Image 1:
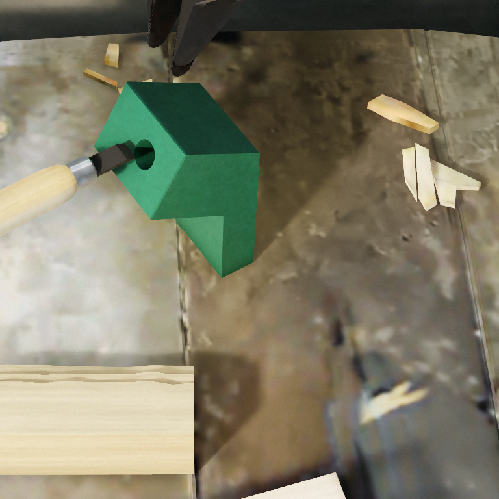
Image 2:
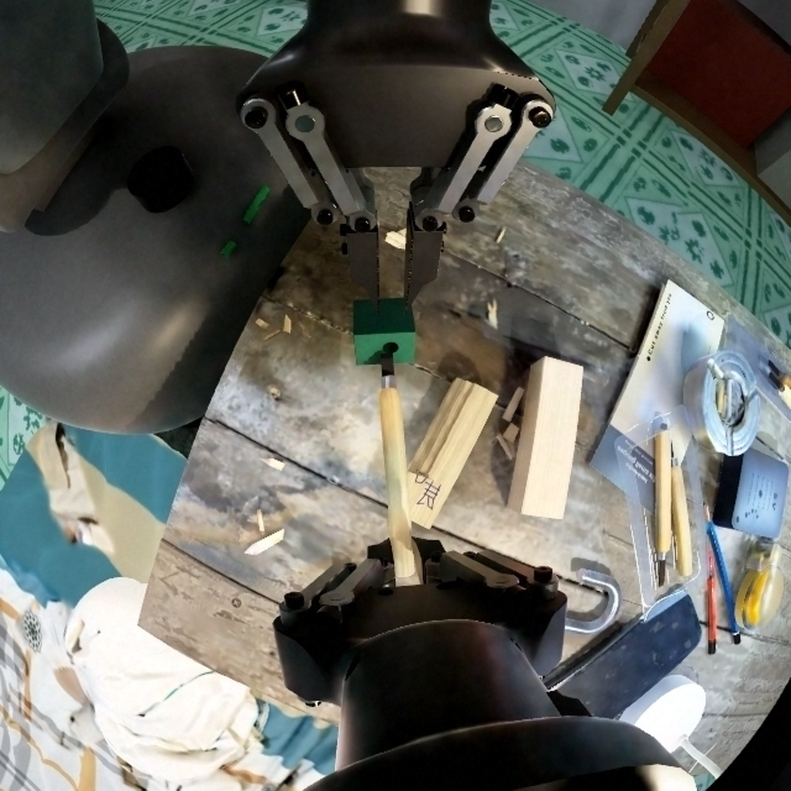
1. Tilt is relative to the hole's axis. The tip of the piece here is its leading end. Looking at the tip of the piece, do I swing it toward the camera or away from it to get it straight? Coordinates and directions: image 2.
Away
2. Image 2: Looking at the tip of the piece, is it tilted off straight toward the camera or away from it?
Toward
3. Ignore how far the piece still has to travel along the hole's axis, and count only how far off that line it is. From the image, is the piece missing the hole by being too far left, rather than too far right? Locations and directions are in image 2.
Yes
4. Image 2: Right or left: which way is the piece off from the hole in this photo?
It's off to the left.
